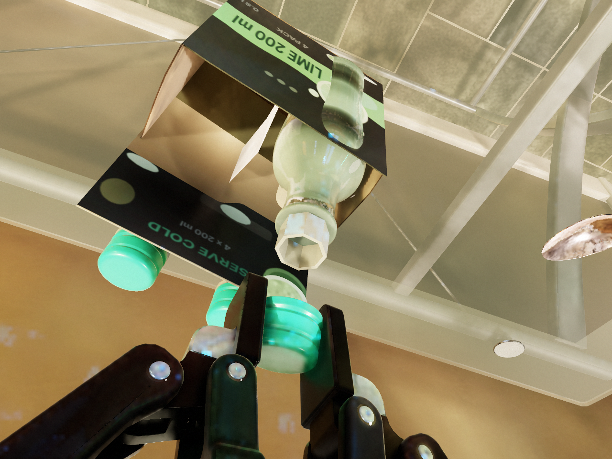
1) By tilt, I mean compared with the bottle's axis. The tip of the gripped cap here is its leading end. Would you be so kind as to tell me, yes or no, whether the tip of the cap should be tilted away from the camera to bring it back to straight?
Yes
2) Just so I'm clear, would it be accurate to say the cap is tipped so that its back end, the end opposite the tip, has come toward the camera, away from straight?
No
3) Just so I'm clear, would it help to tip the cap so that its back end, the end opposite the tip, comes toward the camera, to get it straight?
Yes
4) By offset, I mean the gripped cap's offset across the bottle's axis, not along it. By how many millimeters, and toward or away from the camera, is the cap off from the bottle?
4 mm away from the camera.
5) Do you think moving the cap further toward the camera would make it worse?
No
